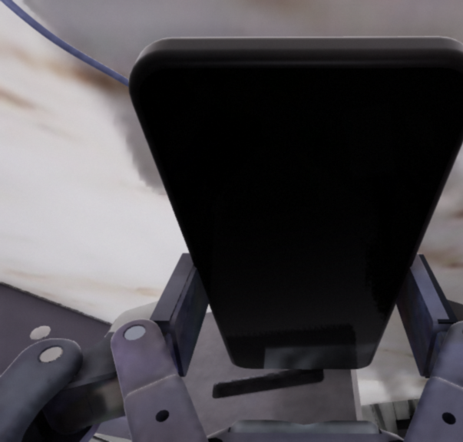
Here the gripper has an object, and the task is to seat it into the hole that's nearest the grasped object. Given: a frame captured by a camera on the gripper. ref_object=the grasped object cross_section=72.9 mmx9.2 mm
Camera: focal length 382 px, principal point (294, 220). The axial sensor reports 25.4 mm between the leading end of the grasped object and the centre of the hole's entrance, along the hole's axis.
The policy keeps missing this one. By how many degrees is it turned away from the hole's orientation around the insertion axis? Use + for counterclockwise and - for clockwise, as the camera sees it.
-2.4°
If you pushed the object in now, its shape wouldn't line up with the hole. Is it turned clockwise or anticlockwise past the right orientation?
It's turned clockwise past it.
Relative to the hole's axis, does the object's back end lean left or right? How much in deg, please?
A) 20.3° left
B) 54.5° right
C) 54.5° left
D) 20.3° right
D
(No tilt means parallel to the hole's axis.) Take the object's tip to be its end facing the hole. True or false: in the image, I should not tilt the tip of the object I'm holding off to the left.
True
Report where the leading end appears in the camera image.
(301, 361)
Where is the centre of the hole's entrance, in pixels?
(265, 382)
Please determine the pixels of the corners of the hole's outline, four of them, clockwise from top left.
(213, 382), (322, 364), (324, 381), (211, 399)
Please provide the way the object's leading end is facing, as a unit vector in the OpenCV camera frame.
[0.01, 0.64, 0.77]
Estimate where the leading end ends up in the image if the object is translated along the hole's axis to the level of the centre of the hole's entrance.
(315, 377)
